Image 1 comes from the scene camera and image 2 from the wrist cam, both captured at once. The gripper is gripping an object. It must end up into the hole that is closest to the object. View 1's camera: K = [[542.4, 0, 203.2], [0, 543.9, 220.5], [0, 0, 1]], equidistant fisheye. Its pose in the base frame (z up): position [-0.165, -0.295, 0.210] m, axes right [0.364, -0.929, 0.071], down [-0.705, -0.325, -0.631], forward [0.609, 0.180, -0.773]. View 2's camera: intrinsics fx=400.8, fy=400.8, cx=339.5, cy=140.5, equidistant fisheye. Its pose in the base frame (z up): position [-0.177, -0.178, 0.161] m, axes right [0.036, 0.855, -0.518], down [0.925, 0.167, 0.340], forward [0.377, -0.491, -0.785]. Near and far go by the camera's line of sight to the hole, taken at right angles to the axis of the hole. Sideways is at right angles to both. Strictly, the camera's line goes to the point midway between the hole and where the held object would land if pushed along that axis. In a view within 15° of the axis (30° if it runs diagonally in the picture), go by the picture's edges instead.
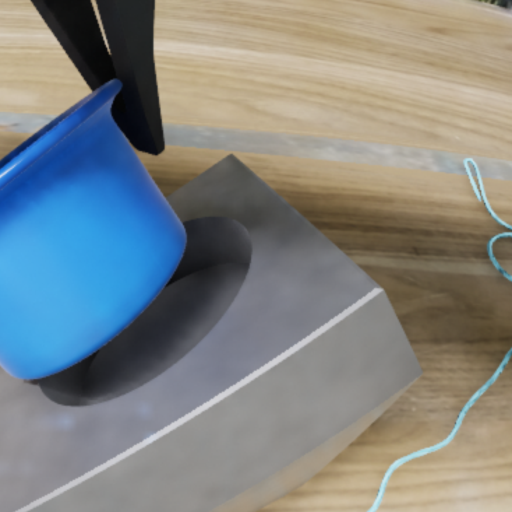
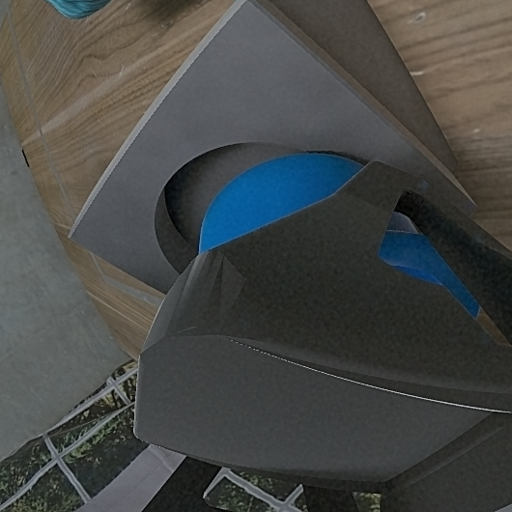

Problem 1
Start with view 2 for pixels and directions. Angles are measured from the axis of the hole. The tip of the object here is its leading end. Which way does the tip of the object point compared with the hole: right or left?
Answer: Left
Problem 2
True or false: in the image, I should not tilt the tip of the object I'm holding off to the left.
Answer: True
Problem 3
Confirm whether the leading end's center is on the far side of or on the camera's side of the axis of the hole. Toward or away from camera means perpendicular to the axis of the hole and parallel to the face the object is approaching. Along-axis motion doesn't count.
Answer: camera's side
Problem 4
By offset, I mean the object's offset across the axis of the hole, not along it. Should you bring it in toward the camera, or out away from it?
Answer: Out away from it
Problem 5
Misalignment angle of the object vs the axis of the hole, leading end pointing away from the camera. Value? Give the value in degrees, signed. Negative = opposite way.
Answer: -2
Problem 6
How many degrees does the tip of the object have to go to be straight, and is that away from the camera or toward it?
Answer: 2°, away from the camera
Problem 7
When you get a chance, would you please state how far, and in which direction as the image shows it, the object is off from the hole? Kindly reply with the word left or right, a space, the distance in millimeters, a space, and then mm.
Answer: right 14 mm
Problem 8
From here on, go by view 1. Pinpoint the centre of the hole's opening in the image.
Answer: (136, 301)
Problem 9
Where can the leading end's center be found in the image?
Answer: (95, 299)
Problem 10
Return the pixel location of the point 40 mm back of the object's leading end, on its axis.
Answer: (6, 188)
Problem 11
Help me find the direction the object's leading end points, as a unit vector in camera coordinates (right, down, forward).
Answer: [0.55, 0.77, 0.33]
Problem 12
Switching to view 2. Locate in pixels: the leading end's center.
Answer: (300, 234)
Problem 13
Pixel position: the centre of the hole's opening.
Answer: (257, 235)
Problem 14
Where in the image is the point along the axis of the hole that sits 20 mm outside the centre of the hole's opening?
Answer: (259, 278)
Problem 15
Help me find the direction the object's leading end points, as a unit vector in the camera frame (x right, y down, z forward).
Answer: [-0.24, -0.49, 0.84]
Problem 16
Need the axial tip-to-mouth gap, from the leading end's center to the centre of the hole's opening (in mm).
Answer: 3 mm
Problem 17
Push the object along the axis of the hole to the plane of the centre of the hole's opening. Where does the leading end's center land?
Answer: (299, 228)
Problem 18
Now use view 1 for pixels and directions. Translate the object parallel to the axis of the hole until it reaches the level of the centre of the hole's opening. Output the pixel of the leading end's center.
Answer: (102, 307)
